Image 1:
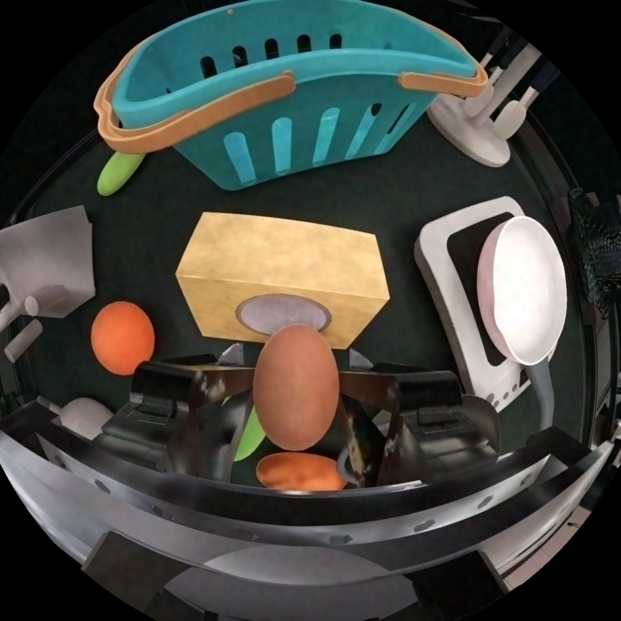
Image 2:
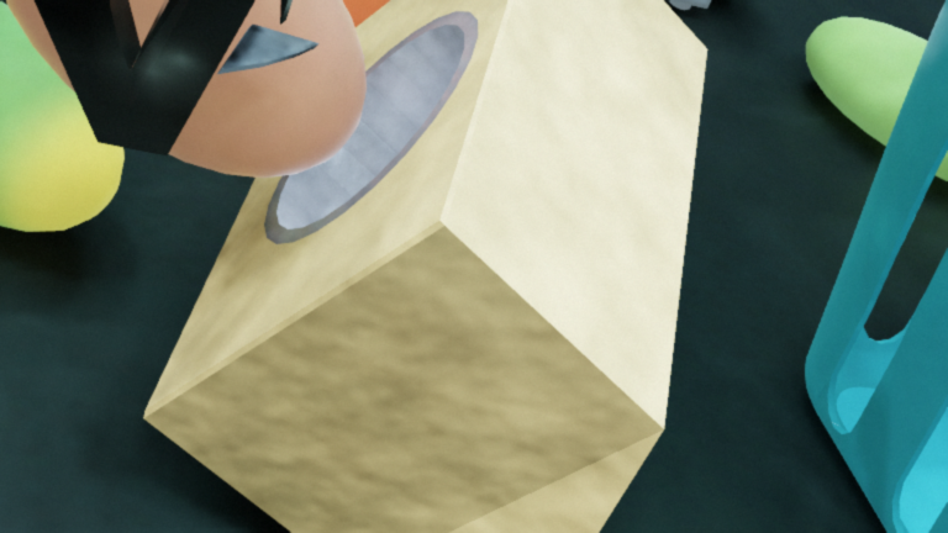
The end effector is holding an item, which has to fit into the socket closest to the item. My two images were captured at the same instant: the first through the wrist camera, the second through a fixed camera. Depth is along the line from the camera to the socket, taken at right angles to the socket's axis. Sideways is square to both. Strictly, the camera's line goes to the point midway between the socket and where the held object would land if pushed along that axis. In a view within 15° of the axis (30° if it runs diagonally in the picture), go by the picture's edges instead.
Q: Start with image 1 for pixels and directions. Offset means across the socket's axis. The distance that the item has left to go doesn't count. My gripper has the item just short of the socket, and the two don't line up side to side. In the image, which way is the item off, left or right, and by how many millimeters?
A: Right, 8.1 mm
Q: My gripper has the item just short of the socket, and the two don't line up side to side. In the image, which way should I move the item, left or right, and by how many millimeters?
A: Left, 8.1 mm
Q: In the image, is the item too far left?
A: No
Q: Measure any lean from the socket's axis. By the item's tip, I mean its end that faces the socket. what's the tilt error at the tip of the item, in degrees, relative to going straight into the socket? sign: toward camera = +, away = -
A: +4.5°
